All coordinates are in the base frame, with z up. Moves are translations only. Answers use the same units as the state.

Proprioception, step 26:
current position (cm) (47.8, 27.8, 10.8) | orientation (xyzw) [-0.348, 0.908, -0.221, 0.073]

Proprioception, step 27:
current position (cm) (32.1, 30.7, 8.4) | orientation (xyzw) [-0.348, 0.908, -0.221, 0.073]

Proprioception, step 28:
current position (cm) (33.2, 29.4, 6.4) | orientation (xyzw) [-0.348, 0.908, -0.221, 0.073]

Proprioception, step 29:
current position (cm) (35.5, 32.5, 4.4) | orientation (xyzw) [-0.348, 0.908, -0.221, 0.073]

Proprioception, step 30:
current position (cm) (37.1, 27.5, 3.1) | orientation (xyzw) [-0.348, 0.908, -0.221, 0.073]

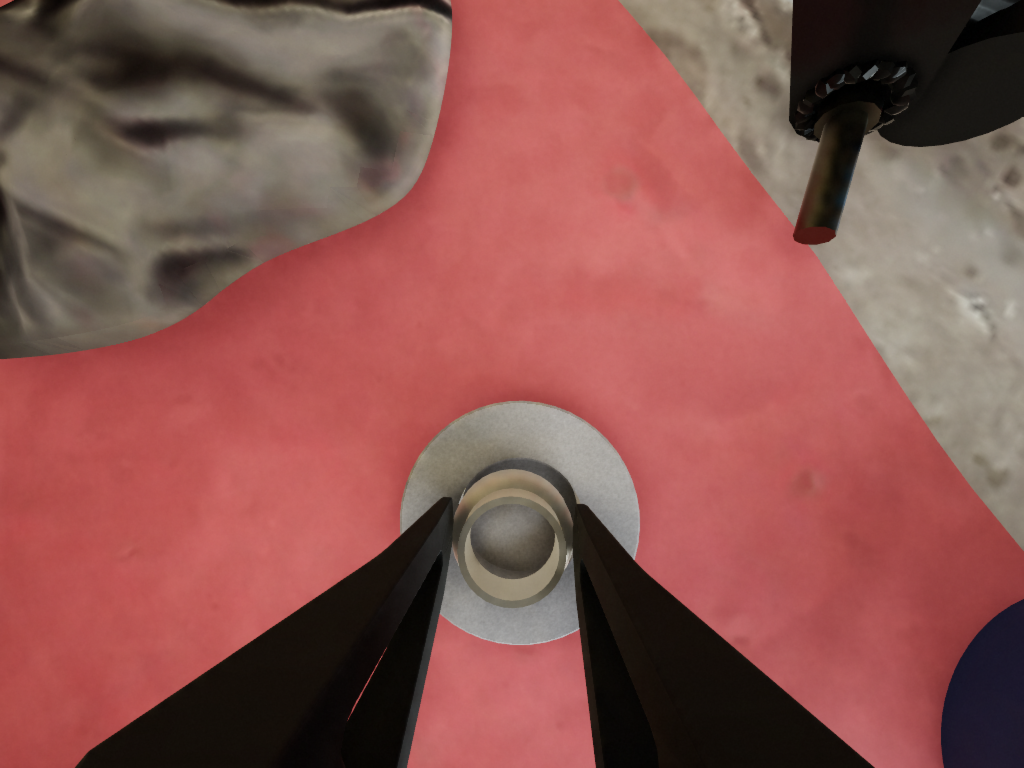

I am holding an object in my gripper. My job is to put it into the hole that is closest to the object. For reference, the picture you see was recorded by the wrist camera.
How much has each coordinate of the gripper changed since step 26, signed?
(-10.7, -0.3, -7.7)

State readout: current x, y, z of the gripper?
(37.1, 27.5, 3.1)
